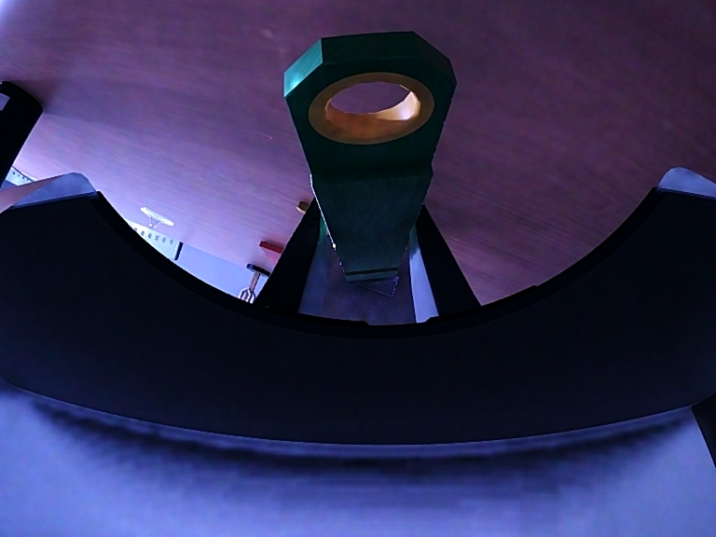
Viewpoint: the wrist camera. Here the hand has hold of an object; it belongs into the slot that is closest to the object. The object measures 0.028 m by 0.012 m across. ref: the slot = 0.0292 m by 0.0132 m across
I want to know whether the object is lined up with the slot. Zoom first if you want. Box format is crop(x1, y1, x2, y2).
crop(300, 210, 430, 340)
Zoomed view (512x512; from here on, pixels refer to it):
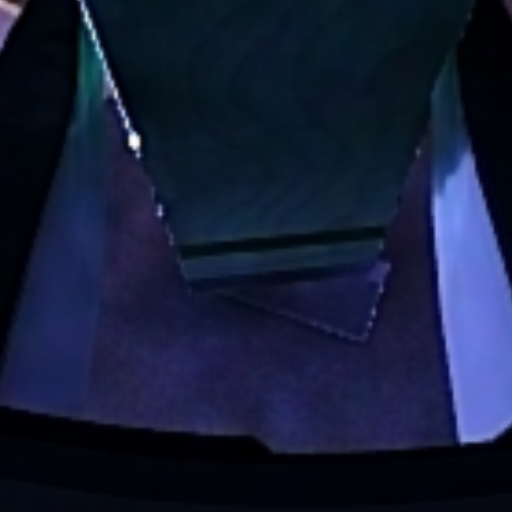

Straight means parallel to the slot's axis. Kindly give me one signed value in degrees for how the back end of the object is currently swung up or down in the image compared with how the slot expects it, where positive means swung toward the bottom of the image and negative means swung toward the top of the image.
+3°

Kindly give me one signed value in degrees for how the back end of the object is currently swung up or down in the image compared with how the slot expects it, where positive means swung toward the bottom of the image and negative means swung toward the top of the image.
+3°

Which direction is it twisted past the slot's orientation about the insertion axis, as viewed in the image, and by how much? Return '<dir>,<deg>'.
counterclockwise,25

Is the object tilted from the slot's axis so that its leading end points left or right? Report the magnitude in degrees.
0°

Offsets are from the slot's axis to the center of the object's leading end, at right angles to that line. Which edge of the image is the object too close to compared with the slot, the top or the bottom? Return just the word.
top
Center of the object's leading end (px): (277, 246)
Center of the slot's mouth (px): (288, 272)
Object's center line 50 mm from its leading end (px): (277, 171)
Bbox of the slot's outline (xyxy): [184, 202, 391, 342]
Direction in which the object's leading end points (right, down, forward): [0.03, 0.19, 0.98]
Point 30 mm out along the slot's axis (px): (291, 225)
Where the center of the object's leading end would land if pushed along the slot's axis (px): (277, 248)
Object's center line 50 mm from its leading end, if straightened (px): (280, 153)
